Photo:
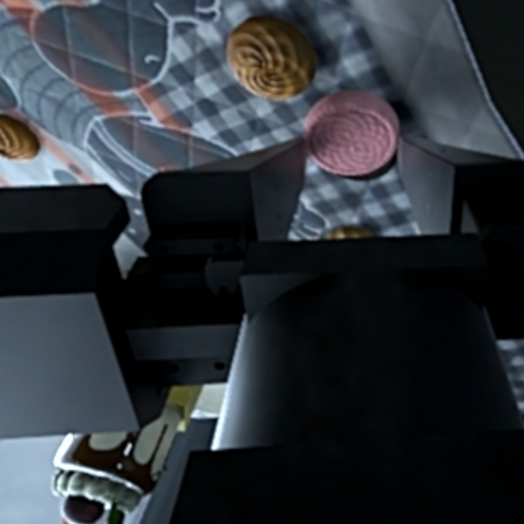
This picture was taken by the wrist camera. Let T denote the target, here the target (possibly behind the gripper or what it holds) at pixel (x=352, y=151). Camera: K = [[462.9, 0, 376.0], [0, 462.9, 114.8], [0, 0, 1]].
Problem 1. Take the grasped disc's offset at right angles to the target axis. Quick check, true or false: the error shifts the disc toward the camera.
True

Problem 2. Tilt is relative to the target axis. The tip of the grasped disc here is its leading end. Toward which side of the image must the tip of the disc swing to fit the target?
Right

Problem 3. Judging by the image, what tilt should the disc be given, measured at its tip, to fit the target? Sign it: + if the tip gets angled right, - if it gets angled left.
14°

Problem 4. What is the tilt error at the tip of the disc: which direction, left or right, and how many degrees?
Left, 14°
